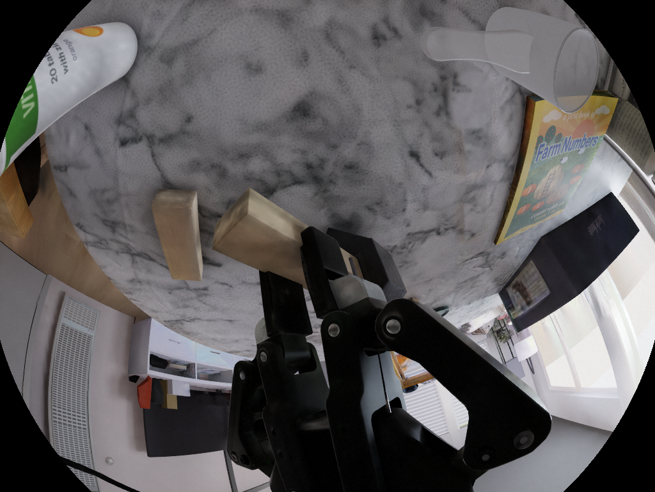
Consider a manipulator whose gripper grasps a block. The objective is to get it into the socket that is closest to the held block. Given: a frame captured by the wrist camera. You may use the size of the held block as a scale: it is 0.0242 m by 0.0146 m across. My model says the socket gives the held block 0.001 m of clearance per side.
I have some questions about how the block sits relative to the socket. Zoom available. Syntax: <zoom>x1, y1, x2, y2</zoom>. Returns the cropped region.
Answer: <zoom>220, 190, 410, 380</zoom>
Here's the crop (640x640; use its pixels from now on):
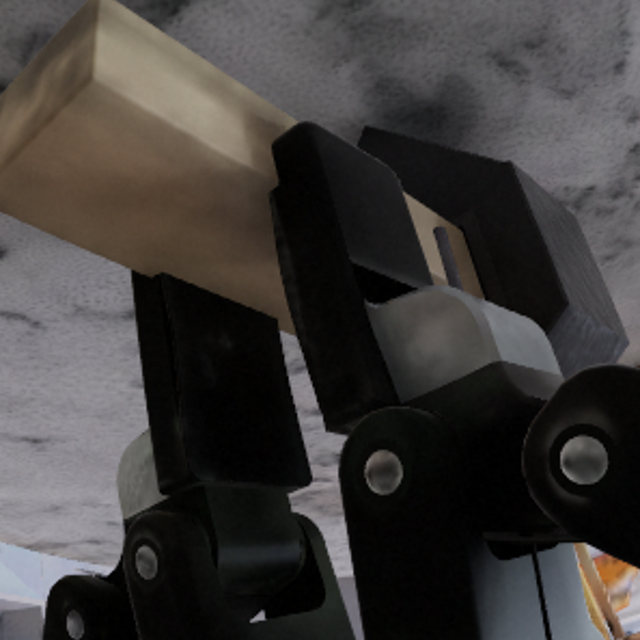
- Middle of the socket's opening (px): x=415, y=299
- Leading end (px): x=416, y=299
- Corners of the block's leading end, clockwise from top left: x=354, y=295, x=462, y=230, x=486, y=302, x=370, y=366
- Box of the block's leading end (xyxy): [354, 230, 486, 366]
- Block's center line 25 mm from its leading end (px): x=320, y=250
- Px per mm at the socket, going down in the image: 5.7
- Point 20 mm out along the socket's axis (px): x=344, y=264
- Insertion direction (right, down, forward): [0.61, 0.38, 0.70]

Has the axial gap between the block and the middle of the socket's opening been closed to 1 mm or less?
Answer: No
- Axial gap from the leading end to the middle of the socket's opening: 3.5 mm
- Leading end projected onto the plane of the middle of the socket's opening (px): x=427, y=304

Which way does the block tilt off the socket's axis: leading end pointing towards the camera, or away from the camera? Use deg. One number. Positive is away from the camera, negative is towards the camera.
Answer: -1

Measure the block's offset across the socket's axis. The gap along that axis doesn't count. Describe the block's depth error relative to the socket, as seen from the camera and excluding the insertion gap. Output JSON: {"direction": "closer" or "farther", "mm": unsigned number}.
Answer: {"direction": "closer", "mm": 3.0}

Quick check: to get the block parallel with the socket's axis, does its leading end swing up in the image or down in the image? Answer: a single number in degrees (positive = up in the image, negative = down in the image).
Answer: 1
